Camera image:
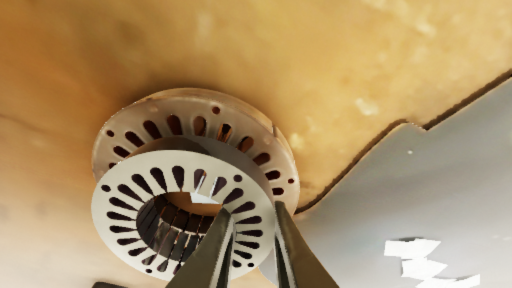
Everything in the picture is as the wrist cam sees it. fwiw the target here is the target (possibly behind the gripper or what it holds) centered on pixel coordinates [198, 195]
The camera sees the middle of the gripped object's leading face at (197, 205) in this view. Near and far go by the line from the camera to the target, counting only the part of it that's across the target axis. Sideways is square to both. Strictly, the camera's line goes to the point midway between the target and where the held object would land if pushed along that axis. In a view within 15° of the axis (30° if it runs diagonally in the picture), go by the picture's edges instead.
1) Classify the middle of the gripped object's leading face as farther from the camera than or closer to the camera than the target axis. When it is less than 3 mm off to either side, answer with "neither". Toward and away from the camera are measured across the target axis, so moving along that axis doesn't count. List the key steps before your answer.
Leading end at (197, 205), target at (198, 195)
Gap along the axis ≈ 12.7 mm
Pushed straight on, it lands at (203, 190)
Its miss has a component of 7.0 px closer to the camera
Scale that way ≈ 1.14 px/mm
Offset = 7.0 / 1.14 = 6.1 mm
=> closer
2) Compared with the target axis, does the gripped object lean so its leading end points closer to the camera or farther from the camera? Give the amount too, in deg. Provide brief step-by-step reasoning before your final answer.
If it were straight, the gripped object would be seen about 50° from end-on
It's seen about 46° from end-on
Its rear end leans 50 - 46 = 4° closer to the camera, so its leading end points farther from the camera
=> farther, 4°
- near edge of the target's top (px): (233, 106)
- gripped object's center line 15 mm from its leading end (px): (188, 227)
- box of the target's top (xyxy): [91, 95, 299, 254]
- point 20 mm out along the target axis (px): (187, 222)
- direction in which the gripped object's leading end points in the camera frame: [0.00, -0.42, 0.91]
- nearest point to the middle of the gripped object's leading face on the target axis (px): (191, 211)
